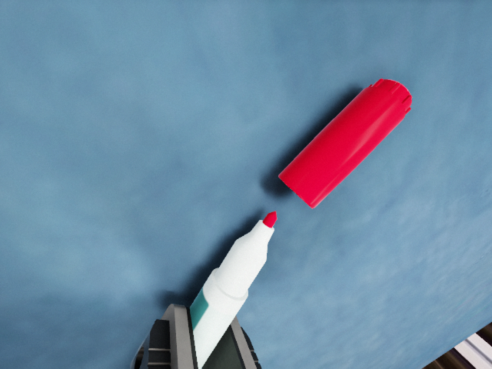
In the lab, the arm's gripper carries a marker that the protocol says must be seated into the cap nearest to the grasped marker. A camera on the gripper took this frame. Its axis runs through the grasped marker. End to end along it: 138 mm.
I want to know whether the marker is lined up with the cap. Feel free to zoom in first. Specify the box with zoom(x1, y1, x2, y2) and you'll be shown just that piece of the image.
zoom(220, 140, 370, 290)
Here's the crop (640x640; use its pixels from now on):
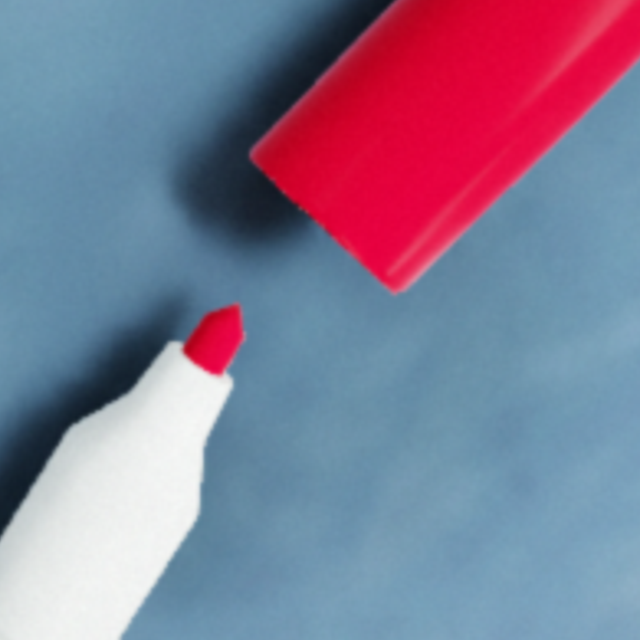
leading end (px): (239, 302)
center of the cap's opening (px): (320, 224)
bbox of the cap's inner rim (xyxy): [257, 166, 384, 284]
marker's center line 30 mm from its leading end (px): (68, 572)
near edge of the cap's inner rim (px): (320, 223)
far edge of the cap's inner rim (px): (319, 224)
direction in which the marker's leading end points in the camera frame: [0.52, -0.85, -0.09]
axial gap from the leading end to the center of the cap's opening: 10 mm
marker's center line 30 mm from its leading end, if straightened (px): (18, 525)
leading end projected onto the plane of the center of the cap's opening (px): (318, 223)
